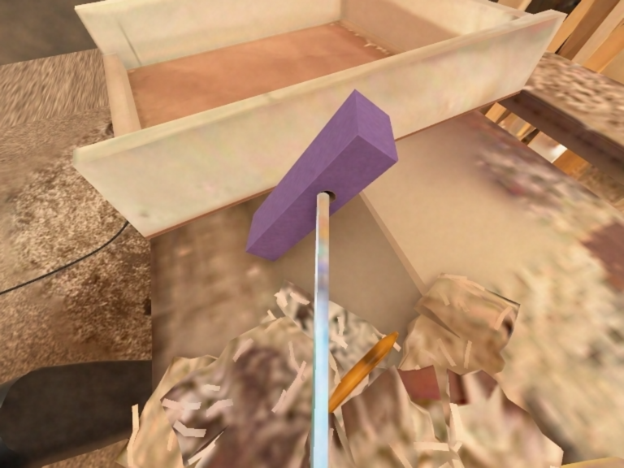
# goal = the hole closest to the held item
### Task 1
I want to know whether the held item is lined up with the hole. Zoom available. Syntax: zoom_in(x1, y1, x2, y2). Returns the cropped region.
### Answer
zoom_in(270, 160, 370, 260)
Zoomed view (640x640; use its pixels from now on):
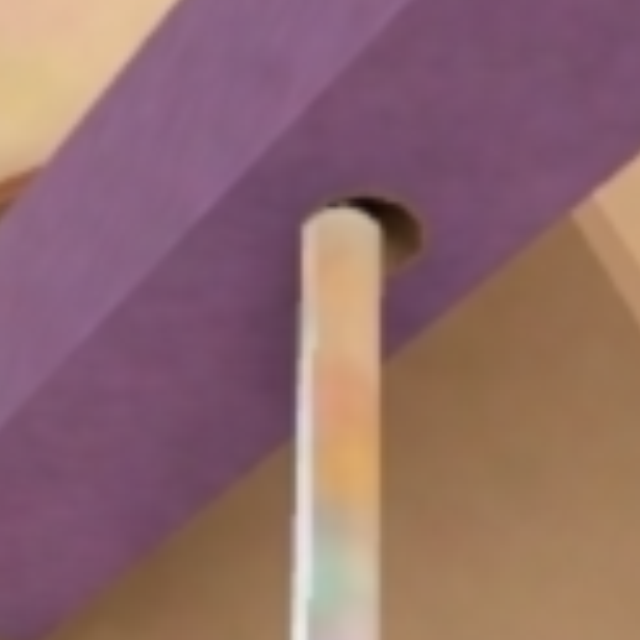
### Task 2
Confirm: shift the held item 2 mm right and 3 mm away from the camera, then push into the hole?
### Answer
Not yet. Tilt the held item's tail end 7 degrees towards the camera, pivoting on its leading end. Then make that move, and guide it straight in.
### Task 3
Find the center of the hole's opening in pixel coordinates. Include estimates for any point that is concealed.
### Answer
(364, 236)
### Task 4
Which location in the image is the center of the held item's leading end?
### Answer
(342, 217)
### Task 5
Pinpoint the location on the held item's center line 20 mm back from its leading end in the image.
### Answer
(339, 431)
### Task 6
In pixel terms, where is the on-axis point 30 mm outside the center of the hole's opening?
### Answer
(356, 541)
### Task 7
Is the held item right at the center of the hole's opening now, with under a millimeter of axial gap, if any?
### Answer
yes
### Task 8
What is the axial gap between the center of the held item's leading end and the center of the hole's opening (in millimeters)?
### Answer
1
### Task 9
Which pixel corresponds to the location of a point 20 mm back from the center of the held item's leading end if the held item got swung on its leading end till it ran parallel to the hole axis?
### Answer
(334, 414)
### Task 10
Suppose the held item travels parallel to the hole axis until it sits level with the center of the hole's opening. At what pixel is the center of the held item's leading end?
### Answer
(342, 212)
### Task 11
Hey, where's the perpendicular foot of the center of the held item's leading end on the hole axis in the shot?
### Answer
(364, 241)
